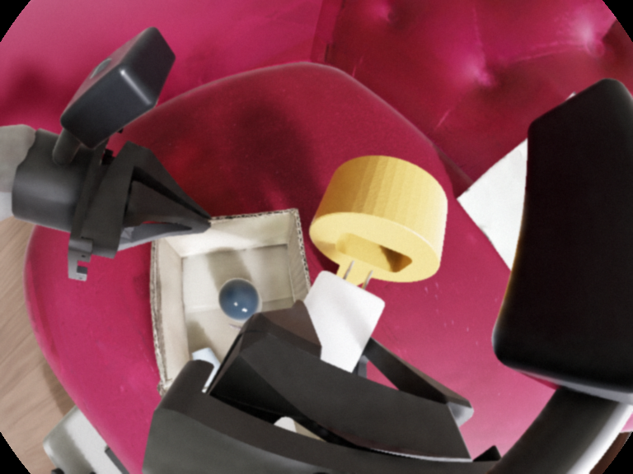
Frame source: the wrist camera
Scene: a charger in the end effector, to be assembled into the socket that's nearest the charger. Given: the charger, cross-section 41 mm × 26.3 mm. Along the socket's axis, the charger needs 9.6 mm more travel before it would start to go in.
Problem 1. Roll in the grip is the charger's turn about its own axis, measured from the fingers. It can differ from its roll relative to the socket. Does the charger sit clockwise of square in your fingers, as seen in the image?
No
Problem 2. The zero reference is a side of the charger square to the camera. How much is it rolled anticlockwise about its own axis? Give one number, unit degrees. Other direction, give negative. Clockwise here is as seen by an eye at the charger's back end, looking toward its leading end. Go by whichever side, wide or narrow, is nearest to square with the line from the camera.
-7.0
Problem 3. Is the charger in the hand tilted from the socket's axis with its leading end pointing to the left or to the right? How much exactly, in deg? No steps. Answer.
7.4 degrees right
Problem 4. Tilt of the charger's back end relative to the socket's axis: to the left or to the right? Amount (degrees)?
7.4 degrees left
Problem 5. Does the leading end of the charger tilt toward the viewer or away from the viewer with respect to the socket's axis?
toward
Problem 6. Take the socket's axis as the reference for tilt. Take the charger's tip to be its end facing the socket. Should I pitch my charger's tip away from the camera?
Yes.
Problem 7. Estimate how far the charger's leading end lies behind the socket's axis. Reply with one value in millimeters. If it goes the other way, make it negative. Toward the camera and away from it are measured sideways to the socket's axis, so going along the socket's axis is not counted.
-0.3
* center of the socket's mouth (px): [372, 254]
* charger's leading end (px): [362, 266]
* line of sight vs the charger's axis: 71.4 degrees
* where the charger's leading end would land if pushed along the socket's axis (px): [366, 252]
